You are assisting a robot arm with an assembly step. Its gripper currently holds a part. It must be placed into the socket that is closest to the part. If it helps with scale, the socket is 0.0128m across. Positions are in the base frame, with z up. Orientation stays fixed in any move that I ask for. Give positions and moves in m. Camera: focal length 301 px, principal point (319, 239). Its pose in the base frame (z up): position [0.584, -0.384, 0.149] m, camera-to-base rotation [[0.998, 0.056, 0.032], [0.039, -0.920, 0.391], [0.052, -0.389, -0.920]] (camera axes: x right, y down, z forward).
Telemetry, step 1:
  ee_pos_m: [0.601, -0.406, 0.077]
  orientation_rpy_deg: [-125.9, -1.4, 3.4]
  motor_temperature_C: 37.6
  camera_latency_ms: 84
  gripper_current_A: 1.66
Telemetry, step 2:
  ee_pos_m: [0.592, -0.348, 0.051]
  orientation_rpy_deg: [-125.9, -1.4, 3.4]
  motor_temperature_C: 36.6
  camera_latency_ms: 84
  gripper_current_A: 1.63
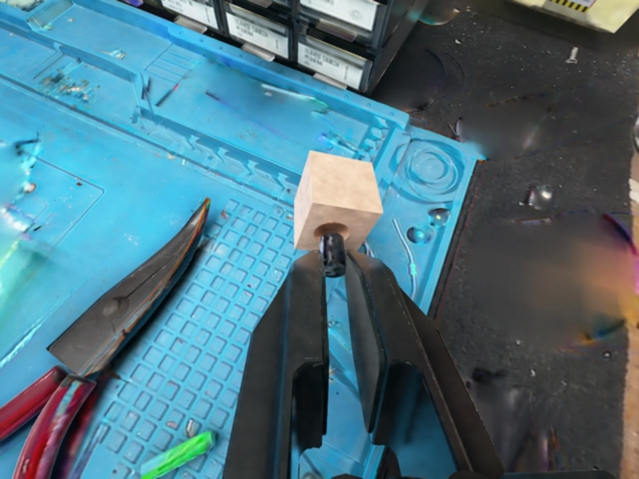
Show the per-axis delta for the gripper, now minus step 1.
[-0.009, 0.058, -0.026]
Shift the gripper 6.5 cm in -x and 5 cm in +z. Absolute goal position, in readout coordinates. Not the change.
[0.527, -0.348, 0.101]
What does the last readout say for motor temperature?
36.6 C
